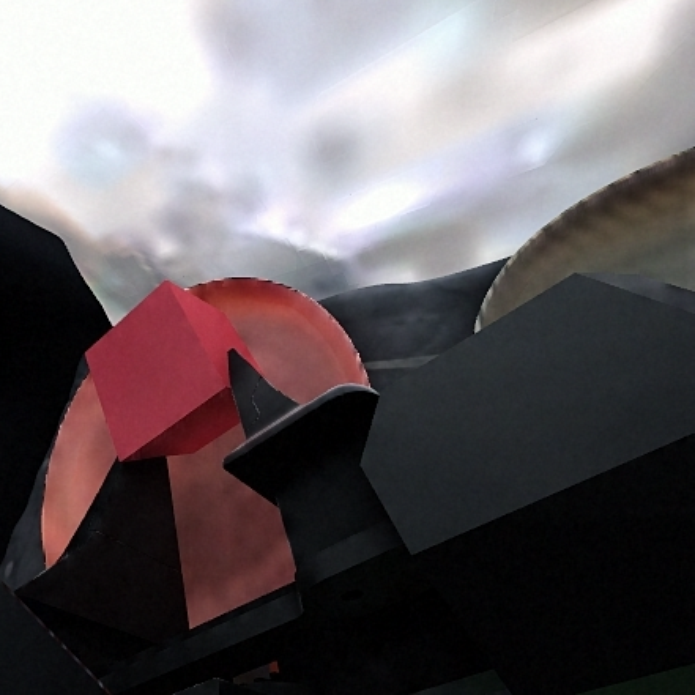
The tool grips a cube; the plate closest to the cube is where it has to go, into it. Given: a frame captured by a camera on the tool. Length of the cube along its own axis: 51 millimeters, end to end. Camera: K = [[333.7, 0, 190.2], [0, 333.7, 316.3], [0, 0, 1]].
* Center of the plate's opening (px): (171, 418)
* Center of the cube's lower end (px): (210, 381)
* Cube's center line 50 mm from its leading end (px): (145, 367)
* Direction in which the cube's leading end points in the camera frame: [0.53, 0.25, 0.81]
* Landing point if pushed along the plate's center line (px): (222, 391)
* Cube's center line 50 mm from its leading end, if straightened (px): (146, 326)

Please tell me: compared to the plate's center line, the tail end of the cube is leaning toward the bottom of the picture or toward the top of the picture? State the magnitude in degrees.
Down, 16°

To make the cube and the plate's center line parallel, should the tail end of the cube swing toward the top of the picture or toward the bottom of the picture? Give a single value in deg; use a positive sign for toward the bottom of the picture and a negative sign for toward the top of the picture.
-16

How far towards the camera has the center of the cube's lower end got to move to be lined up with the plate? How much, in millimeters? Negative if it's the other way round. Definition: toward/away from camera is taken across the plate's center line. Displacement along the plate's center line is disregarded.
-18.8

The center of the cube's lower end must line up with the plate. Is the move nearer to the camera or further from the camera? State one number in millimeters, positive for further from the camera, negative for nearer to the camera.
18.8

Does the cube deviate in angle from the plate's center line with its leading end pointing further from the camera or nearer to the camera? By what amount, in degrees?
Further, 14°

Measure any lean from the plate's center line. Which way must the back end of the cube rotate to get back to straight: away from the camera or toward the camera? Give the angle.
Away from the camera, 14°
